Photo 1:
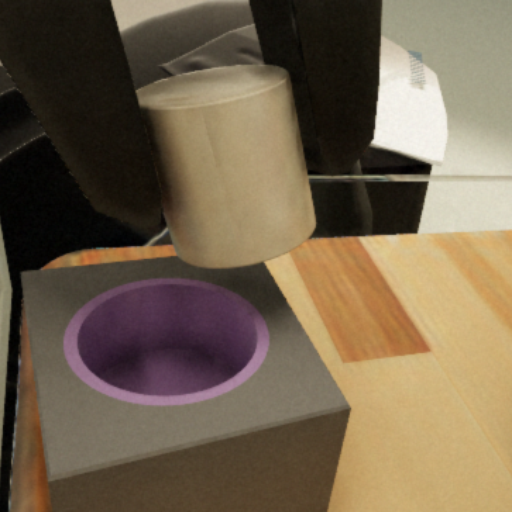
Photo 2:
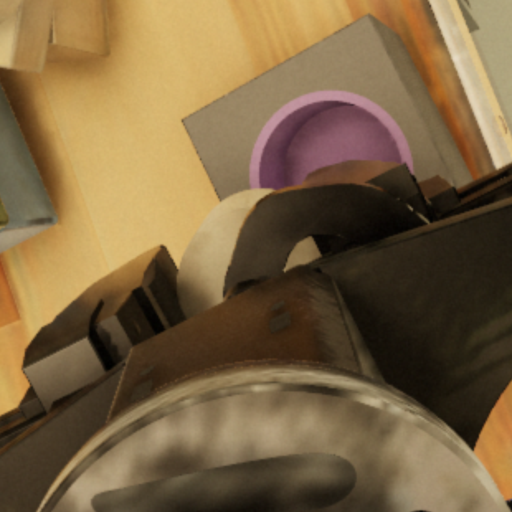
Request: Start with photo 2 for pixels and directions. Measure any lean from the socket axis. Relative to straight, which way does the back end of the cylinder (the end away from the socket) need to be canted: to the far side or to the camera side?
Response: Far side

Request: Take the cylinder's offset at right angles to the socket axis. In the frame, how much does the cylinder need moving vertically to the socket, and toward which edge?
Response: 14 mm, toward the top edge

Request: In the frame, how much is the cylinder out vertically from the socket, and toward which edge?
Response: 14 mm, toward the bottom edge

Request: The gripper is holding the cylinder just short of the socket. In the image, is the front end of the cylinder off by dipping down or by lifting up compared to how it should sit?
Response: up

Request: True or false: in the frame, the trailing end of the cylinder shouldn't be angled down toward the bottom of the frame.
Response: True

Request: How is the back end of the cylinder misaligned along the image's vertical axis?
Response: Tilted down

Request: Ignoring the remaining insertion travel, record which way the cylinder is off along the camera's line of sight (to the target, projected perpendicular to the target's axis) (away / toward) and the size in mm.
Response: Away, 13 mm
